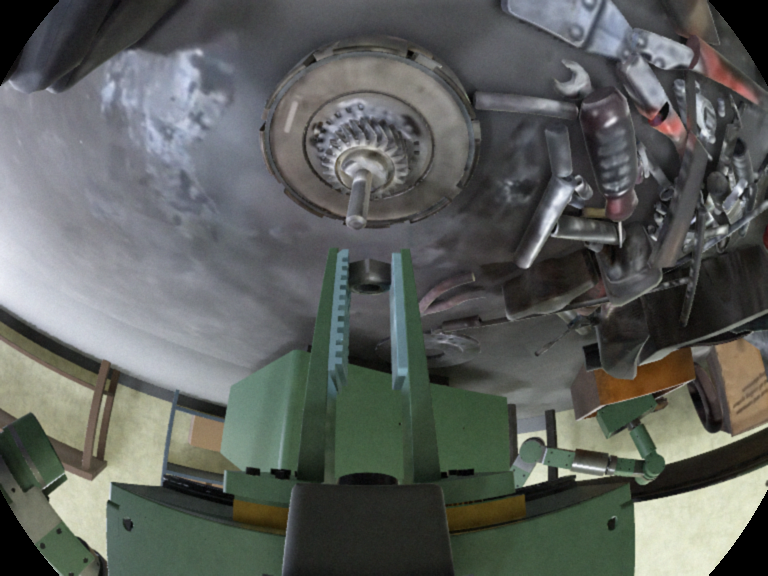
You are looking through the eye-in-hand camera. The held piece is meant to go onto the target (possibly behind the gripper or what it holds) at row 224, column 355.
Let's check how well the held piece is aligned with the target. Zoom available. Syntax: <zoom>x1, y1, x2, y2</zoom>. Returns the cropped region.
<zoom>330, 200, 430, 300</zoom>
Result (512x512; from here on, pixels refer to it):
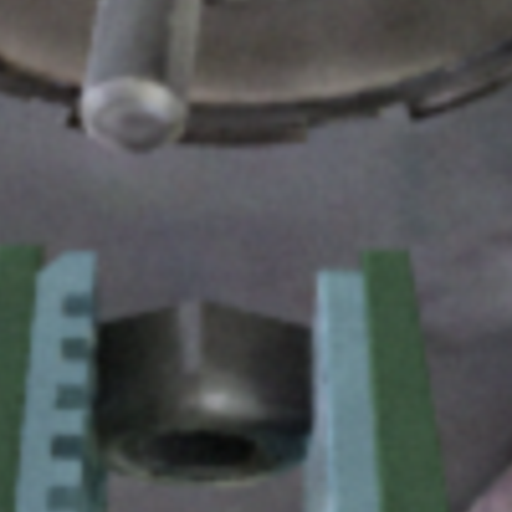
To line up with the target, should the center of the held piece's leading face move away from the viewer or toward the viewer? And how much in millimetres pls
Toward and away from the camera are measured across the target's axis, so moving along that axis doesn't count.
2 mm toward
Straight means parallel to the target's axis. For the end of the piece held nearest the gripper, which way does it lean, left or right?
right
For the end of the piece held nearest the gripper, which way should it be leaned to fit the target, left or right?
left
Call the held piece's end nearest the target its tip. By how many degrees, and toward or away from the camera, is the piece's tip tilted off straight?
11 degrees, toward the camera.
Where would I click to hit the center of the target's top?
(131, 126)
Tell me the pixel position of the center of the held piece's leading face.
(201, 352)
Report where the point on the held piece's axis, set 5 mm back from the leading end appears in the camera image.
(200, 412)
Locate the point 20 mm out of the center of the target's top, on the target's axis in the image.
(103, 318)
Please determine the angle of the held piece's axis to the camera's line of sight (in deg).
67
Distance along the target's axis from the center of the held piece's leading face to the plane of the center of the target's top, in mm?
21 mm
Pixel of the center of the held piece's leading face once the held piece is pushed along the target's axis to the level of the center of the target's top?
(220, 153)
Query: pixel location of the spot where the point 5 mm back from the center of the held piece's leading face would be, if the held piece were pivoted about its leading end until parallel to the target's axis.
(196, 407)
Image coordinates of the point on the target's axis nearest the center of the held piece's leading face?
(102, 326)
